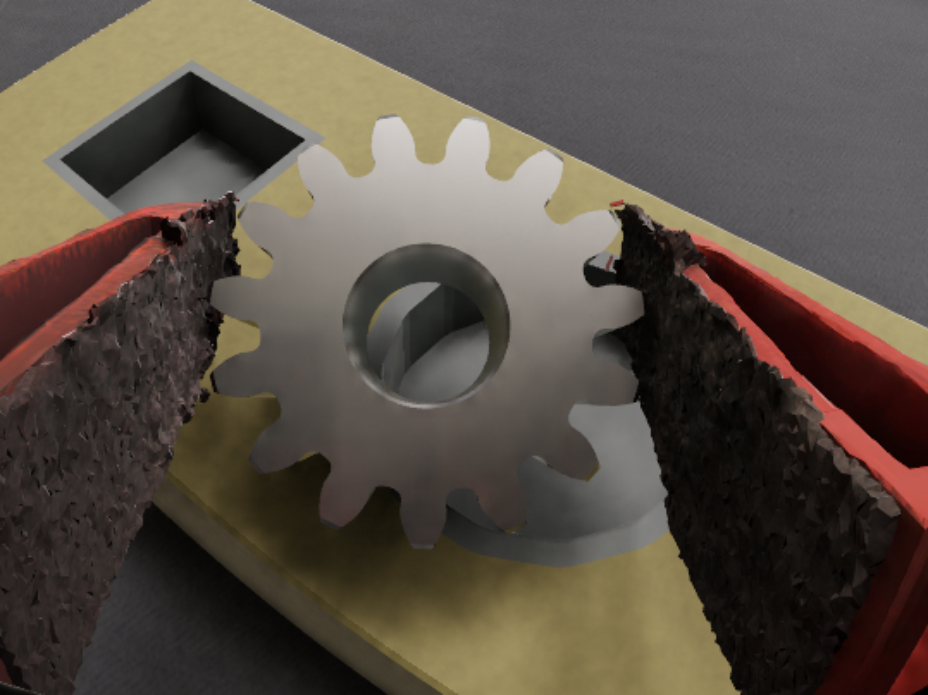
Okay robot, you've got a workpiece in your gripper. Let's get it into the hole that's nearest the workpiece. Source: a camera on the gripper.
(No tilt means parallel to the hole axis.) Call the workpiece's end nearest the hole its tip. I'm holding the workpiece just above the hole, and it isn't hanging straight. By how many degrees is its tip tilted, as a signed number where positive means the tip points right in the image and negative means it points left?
-4°
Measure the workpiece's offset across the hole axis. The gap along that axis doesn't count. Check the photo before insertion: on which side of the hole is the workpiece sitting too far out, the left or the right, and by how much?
The left, 16.0 mm
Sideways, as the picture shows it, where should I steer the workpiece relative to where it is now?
Further right
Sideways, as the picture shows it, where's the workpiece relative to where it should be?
Too far left
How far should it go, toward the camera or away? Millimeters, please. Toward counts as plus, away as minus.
-2.5 mm
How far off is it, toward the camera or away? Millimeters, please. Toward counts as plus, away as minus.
+2.5 mm
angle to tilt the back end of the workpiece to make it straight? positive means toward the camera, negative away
-29°
